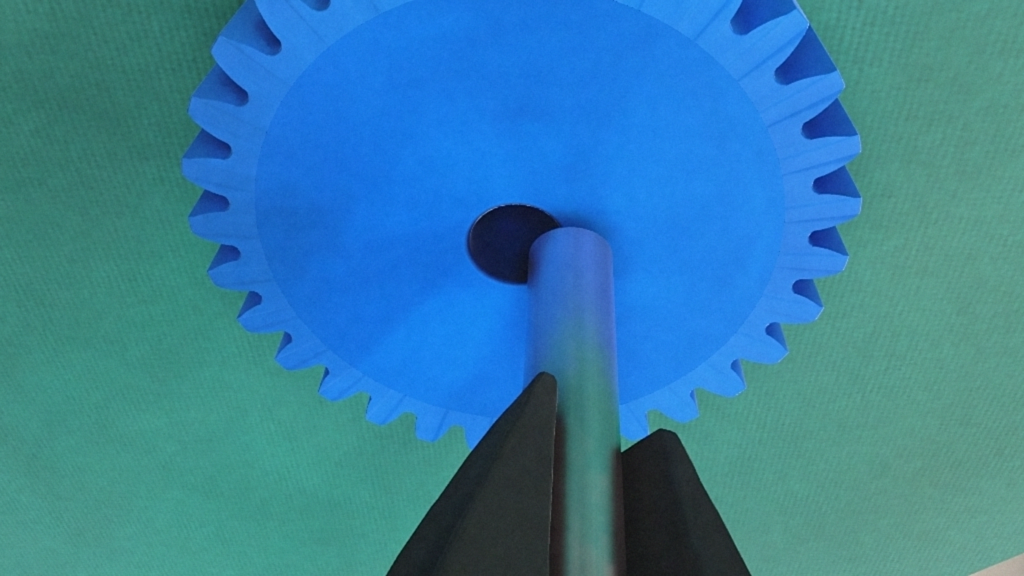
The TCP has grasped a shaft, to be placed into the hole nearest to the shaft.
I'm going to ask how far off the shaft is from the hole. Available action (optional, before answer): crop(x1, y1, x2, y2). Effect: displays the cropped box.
crop(280, 70, 720, 510)
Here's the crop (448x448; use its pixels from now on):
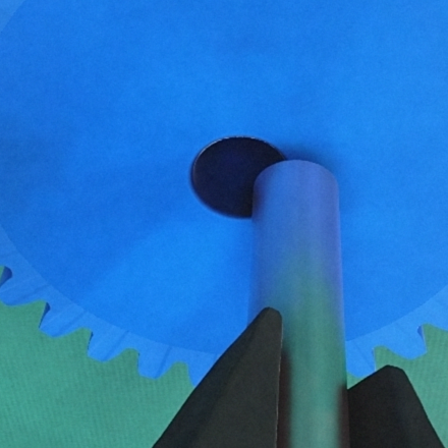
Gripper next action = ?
Swing the shaft's tail end 9.5° closer to the camera, pivoting on its leading end. Move the shaft 7.9 mm left. Then guide it straight in.
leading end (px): x=295, y=188
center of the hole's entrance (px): x=241, y=179
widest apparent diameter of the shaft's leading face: 85 px
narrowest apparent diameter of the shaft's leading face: 58 px
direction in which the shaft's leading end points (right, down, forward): [0.05, -0.76, 0.65]
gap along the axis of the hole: 1.9 mm
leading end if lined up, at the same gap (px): x=240, y=186
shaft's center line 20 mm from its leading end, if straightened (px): x=297, y=285
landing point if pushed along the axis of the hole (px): x=295, y=180
